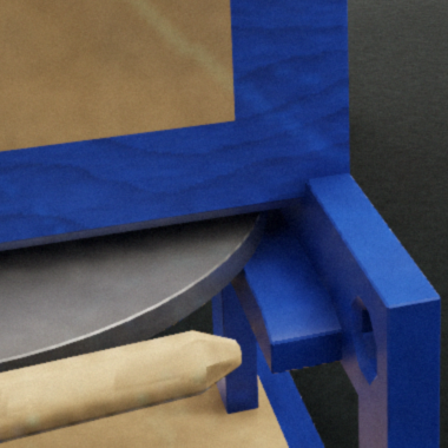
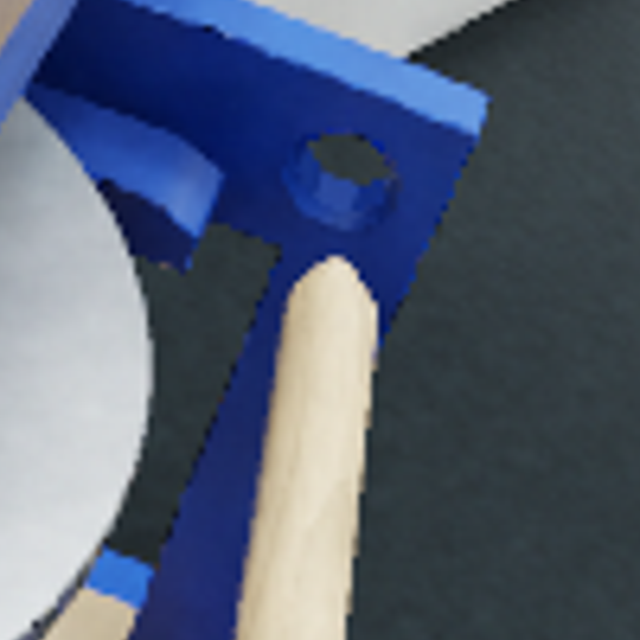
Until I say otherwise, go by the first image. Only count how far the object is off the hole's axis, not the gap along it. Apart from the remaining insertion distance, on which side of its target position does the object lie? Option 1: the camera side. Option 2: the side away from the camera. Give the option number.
1
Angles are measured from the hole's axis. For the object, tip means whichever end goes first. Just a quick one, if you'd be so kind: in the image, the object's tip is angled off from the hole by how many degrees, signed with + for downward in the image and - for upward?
-2°
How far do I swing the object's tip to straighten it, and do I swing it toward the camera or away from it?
8°, toward the camera
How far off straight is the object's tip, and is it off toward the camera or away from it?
8°, away from the camera
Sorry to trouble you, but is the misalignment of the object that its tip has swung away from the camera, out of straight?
Yes
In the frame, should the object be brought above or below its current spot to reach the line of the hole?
Below
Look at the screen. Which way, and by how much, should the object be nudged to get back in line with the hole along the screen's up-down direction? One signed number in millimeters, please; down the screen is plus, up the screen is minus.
+1.6 mm
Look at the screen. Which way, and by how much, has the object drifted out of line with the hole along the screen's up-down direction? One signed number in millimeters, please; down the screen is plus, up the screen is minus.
-1.6 mm
